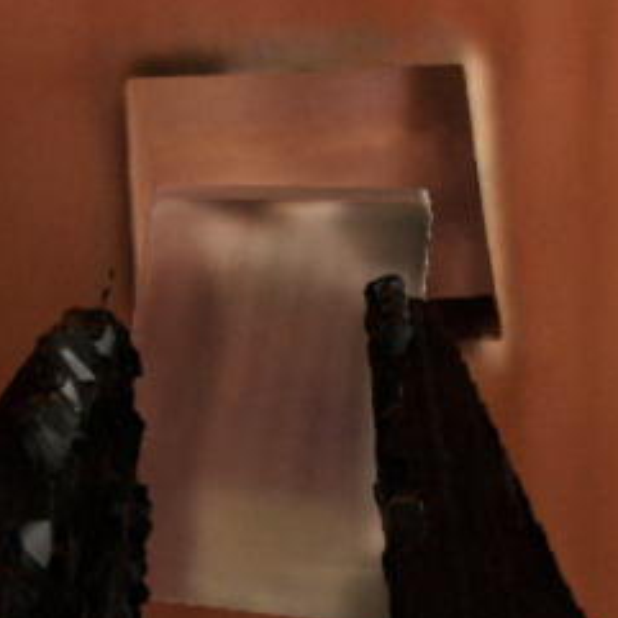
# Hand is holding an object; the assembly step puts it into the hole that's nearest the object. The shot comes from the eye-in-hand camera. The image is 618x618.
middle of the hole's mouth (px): [302, 213]
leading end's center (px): [269, 379]
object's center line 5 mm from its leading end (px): [264, 403]
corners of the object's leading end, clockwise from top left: [145, 161], [429, 187], [390, 589], [117, 562]
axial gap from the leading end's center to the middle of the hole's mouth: 28.5 mm
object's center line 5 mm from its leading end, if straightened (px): [262, 416]
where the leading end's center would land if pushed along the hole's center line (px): [300, 220]
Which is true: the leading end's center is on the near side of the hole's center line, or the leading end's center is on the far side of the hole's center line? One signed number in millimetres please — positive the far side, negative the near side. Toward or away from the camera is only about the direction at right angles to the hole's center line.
0.7
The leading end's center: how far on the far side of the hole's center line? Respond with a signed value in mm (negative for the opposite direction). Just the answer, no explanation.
0.7
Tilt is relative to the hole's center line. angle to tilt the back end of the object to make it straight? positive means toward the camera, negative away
-12°
